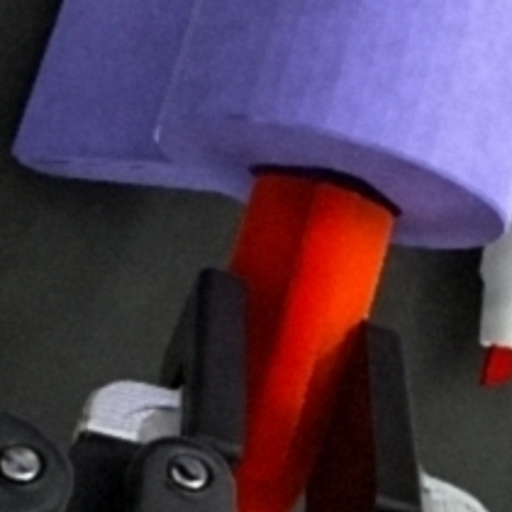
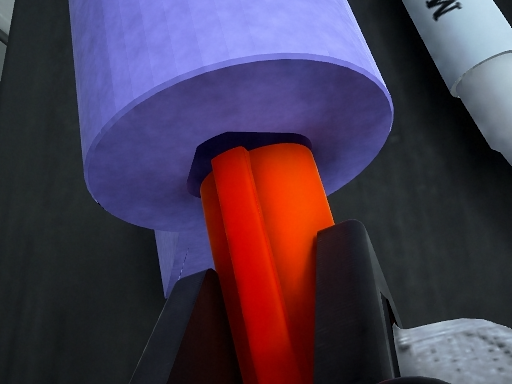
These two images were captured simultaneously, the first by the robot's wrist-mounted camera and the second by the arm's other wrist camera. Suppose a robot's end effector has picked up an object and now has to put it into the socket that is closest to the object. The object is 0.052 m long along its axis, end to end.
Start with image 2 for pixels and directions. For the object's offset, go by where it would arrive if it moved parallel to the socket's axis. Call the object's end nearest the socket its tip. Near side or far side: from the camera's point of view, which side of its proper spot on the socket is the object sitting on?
Far side

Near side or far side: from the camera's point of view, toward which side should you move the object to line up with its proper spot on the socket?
Near side

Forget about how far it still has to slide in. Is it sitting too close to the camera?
No

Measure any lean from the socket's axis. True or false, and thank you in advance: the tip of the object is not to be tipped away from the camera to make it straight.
True

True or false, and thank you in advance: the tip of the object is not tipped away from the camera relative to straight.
False

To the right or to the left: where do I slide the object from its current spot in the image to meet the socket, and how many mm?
To the left, 1 mm
